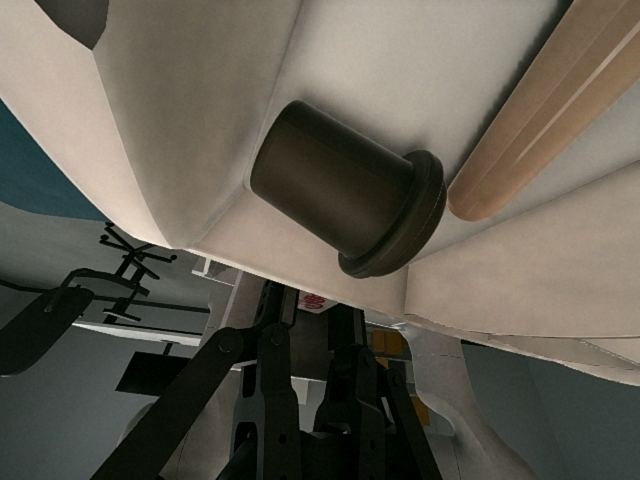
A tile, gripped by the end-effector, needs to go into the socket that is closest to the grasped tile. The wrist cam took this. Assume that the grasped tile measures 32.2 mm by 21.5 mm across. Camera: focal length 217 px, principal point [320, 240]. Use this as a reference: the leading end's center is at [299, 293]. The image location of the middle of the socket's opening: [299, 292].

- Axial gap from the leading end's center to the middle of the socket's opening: 2 mm

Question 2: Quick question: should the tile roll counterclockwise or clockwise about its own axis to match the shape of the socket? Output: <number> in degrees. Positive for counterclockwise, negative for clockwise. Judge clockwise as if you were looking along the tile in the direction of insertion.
0

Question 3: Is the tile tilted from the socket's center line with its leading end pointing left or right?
Left

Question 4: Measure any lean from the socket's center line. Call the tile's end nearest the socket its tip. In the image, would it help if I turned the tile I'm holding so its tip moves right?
Yes
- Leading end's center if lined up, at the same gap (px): [300, 291]

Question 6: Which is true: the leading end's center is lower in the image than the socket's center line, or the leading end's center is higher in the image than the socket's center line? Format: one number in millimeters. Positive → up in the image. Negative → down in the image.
-1
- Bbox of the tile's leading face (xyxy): [274, 272, 319, 314]
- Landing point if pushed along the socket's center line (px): [298, 294]

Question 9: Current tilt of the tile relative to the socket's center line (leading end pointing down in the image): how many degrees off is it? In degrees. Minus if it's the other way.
5

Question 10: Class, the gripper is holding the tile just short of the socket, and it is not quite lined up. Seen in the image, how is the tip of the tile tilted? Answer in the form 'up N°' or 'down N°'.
down 5°

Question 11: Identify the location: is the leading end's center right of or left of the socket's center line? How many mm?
Left, 1 mm
